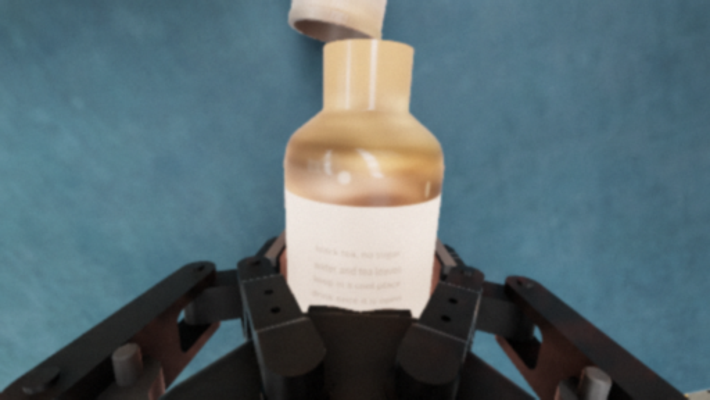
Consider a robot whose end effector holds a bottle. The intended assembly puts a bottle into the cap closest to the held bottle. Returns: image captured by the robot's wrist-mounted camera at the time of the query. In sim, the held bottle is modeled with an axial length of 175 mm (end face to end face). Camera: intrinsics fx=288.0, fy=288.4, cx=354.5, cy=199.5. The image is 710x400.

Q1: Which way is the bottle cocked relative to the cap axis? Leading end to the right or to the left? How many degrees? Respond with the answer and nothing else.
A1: Left, 9°
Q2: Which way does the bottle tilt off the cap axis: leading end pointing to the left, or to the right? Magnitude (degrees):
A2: Left, 9°
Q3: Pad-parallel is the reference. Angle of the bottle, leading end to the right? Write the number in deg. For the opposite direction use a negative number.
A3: 0
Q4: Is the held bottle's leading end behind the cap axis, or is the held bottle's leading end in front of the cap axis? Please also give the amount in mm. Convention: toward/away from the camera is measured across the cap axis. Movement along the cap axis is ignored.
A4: Hard to tell from this view: probably between 27 mm in front and 15 mm in front. A closer look or another angle would help.
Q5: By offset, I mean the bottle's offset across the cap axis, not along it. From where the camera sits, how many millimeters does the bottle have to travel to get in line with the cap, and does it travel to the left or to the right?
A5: 15 mm, to the left
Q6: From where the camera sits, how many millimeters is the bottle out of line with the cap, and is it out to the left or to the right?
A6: 15 mm, to the right
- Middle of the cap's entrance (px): x=334, y=35
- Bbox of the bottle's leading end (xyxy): [323, 39, 413, 57]
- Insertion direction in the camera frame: [0.20, -0.94, -0.29]
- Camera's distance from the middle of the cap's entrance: 15.0 cm
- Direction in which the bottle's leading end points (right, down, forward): [0.04, -0.95, -0.30]
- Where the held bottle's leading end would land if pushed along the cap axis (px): x=372, y=28
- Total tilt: 9°
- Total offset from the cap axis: 29 mm
